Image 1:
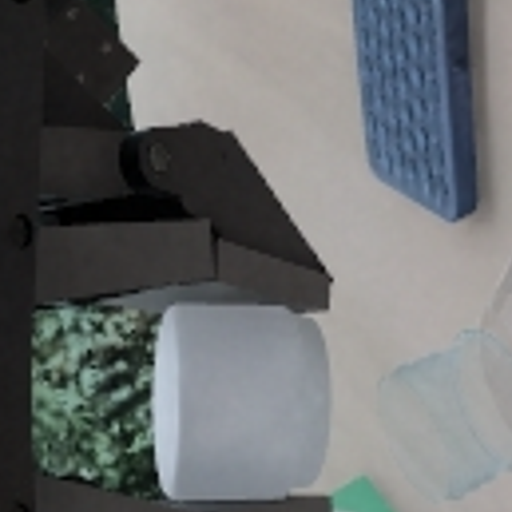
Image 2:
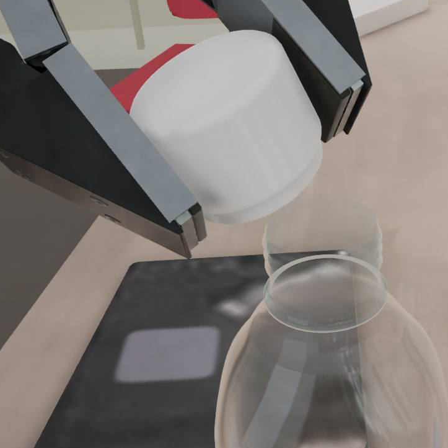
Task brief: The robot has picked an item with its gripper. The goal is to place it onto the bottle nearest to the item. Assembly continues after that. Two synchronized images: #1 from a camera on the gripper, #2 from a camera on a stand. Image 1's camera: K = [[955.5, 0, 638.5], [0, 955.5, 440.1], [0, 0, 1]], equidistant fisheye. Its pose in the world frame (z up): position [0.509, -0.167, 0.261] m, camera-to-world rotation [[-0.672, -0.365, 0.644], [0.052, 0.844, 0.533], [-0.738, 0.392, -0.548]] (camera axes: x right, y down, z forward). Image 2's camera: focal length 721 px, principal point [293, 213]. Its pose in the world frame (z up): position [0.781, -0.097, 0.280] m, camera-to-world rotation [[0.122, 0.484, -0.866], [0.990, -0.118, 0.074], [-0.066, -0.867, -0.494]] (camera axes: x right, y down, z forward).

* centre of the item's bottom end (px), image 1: [305, 401]
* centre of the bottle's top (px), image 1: [421, 435]
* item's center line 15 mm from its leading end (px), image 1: [220, 401]
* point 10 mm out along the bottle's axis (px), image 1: [374, 457]
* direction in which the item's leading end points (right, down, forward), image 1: [0.80, -0.01, 0.60]
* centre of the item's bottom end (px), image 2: [257, 173]
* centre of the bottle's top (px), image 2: [321, 231]
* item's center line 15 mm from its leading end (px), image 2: [224, 117]
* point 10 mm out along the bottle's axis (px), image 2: [319, 192]
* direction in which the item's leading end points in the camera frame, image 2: [0.39, 0.69, 0.61]
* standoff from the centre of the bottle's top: 18 mm
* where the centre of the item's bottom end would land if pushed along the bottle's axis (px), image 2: [264, 249]
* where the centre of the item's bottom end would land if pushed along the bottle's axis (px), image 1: [396, 362]
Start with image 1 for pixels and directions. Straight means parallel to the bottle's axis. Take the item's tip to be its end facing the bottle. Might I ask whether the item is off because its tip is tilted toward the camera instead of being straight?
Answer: No
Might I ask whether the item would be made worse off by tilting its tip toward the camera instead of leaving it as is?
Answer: No
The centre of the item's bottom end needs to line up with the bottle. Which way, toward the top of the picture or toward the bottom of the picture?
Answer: down
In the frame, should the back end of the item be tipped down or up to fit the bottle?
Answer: down
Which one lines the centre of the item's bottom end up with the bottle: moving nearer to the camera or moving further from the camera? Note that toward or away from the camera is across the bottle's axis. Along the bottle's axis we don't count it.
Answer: further
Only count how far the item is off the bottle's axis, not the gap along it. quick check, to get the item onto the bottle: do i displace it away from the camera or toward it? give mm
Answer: away from the camera, 3 mm
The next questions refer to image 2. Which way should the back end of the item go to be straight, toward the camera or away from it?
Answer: Away from the camera, by 11°.
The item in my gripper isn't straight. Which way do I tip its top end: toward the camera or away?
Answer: Away from the camera.
